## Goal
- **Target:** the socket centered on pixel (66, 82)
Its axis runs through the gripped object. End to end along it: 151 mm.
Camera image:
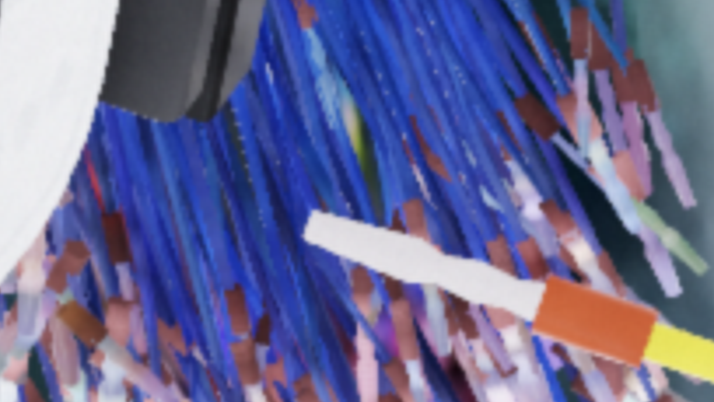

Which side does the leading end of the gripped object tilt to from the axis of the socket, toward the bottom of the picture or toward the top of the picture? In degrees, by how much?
Down, 1°

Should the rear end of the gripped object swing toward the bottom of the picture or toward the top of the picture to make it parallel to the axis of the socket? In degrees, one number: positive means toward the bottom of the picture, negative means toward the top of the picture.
1

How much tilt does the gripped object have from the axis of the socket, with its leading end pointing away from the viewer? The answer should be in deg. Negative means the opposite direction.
-1

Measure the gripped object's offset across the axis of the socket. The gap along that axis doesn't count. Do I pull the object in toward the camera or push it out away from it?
Pull it in toward the camera, 3.0 mm.
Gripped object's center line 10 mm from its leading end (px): (502, 290)
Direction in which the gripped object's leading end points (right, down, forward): [-0.94, -0.32, -0.10]
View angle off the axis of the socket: 76°
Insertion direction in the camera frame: [-0.94, -0.33, -0.09]
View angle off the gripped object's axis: 83°
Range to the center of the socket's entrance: 12.1 cm
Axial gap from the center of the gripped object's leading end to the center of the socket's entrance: 12.6 mm
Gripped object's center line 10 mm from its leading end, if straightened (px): (501, 292)
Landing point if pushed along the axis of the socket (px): (62, 139)
